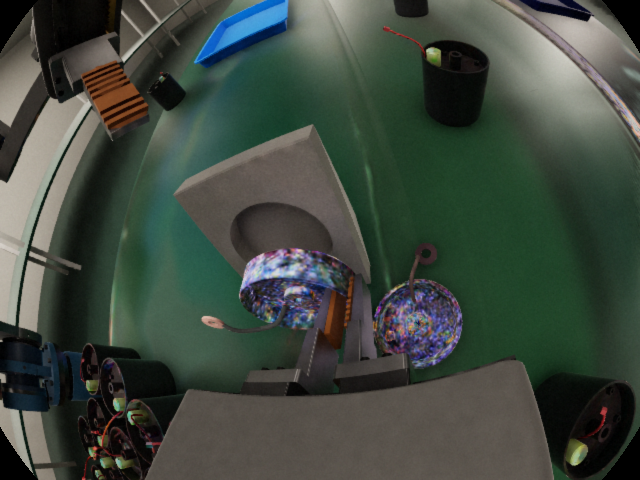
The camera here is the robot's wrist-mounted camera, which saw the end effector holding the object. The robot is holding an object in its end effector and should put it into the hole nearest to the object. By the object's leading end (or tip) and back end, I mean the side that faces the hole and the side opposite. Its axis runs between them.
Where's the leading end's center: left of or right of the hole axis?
Right
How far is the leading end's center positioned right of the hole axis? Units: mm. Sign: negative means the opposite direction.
+20
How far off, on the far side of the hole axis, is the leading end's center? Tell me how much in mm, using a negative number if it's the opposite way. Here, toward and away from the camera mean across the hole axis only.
-7
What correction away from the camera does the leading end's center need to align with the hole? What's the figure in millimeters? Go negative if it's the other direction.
+7
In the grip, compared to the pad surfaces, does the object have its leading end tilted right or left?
Right
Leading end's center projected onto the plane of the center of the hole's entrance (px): (307, 245)
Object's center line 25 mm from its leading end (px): (296, 316)
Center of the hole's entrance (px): (280, 245)
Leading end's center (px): (301, 281)
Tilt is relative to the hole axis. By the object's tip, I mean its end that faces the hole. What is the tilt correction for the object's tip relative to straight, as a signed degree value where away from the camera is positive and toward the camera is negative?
+4°
